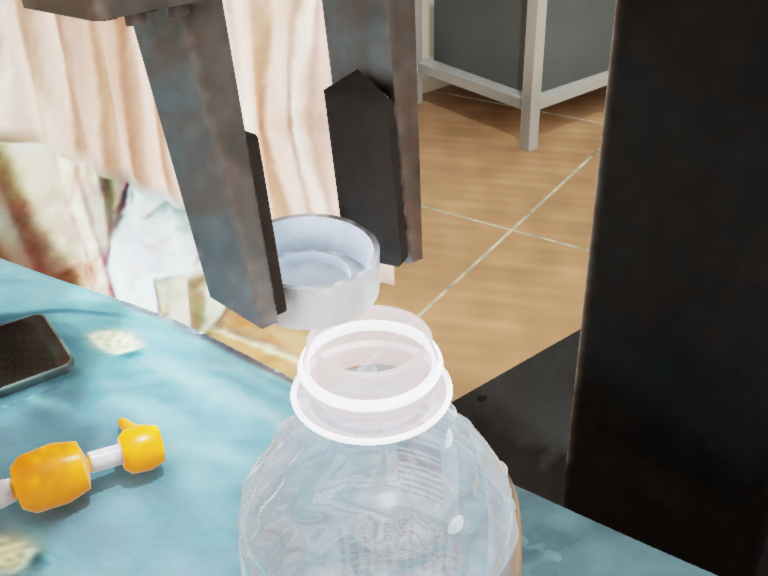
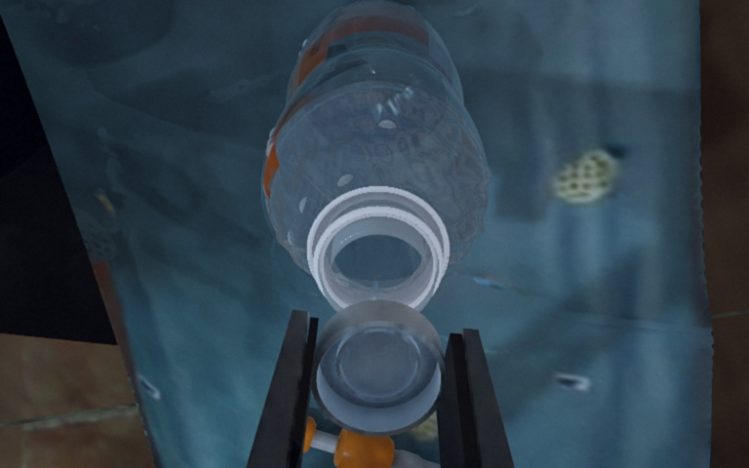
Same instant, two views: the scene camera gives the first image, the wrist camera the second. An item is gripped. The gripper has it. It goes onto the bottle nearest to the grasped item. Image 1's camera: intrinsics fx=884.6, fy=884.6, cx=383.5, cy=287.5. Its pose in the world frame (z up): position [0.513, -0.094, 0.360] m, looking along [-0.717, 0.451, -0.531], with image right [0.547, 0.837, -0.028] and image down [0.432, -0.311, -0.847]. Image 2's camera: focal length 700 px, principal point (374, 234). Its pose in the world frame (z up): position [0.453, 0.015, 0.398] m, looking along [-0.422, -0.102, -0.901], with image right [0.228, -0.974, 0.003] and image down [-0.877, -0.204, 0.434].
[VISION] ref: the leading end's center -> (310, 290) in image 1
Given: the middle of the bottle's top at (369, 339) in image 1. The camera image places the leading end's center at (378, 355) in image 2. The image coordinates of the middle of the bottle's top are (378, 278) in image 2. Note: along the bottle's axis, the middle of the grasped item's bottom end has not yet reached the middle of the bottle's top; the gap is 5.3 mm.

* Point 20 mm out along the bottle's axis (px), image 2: (379, 320)
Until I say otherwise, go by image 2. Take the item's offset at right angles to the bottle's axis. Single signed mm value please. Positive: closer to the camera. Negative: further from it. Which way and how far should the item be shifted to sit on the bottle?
20.3
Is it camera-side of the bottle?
No.
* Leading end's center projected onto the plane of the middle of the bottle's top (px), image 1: (311, 308)
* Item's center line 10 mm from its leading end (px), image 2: (378, 376)
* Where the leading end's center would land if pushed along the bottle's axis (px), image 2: (378, 343)
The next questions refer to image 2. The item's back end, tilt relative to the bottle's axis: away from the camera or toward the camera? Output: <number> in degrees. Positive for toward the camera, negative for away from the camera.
4
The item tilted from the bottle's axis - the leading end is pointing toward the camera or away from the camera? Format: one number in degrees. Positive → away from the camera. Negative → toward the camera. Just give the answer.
4
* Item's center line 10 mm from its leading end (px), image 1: (309, 256)
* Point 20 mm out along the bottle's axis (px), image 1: (366, 266)
